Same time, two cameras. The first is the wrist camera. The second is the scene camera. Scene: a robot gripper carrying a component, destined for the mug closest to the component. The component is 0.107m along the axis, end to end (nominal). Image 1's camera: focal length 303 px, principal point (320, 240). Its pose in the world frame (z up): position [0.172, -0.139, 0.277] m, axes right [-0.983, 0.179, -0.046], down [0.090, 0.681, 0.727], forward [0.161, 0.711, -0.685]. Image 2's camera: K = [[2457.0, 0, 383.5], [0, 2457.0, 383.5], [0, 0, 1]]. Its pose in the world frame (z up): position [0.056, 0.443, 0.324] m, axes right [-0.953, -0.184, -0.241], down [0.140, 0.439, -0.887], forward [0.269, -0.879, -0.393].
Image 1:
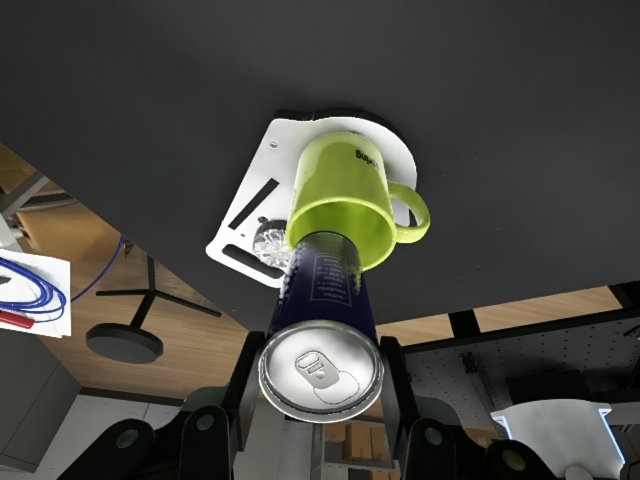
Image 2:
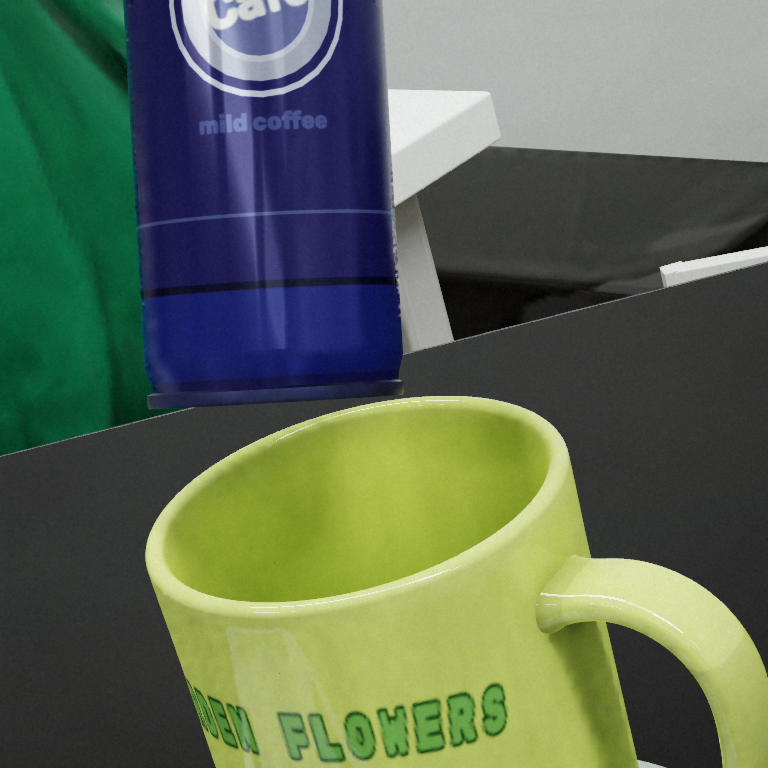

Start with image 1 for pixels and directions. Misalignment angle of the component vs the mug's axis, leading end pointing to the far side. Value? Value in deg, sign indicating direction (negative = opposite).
26
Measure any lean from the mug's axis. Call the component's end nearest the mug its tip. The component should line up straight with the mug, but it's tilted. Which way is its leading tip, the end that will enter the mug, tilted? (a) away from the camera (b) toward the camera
a
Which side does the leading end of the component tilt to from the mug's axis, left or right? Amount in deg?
1 degree left
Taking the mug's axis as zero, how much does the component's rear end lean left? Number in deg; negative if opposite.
-1
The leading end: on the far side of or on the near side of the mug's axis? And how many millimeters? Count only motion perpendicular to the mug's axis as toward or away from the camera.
0.3 mm to the near side
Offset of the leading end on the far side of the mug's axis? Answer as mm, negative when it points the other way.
-0.3
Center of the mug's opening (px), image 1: (340, 241)
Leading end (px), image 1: (325, 262)
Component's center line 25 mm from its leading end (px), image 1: (324, 278)
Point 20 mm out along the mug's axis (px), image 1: (340, 261)
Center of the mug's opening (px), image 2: (353, 494)
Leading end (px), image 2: (276, 401)
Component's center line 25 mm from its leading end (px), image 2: (268, 273)
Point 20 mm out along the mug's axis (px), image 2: (328, 403)
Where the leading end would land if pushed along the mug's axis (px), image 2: (303, 496)
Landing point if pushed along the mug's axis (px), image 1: (326, 240)
